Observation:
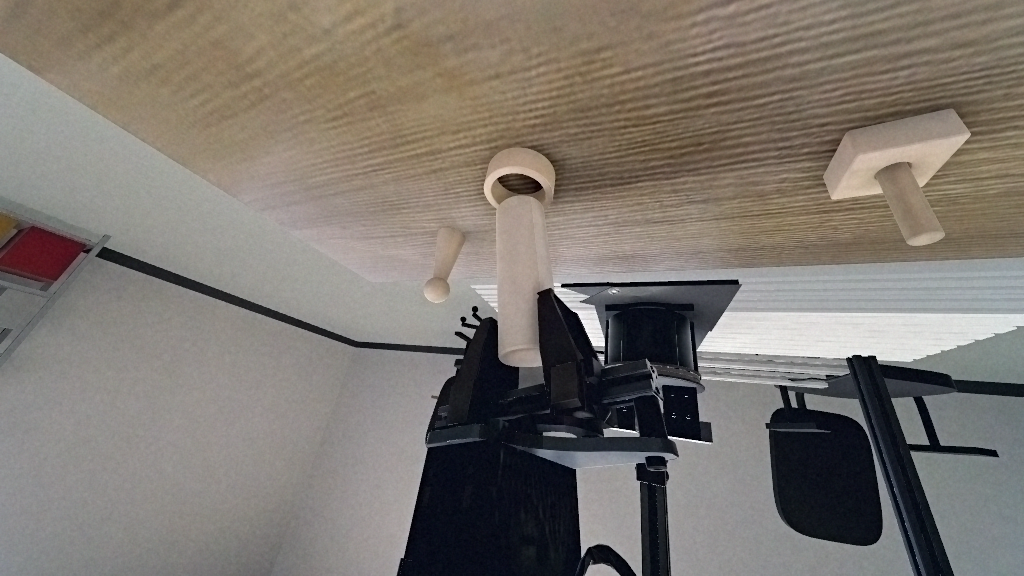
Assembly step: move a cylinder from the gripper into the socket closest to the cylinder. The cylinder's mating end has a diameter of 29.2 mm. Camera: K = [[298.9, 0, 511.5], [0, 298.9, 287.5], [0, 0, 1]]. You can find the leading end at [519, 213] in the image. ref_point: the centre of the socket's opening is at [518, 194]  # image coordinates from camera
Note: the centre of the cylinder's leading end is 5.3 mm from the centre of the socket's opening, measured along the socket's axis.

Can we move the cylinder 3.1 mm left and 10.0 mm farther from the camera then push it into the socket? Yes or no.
No. That move goes the wrong way. Swing the cylinder's back end 10 deg left and 7 deg farther from the camera, pivoting on its leading end. Move the cylinder 3.1 mm left and 10.0 mm closer to the camera. Then guide it straight in.
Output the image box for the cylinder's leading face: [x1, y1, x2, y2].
[495, 195, 543, 230]
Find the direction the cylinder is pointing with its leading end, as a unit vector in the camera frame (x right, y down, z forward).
[-0.04, -0.86, 0.51]
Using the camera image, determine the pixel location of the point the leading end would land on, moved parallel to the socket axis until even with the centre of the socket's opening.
[521, 206]
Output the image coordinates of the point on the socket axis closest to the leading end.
[516, 201]
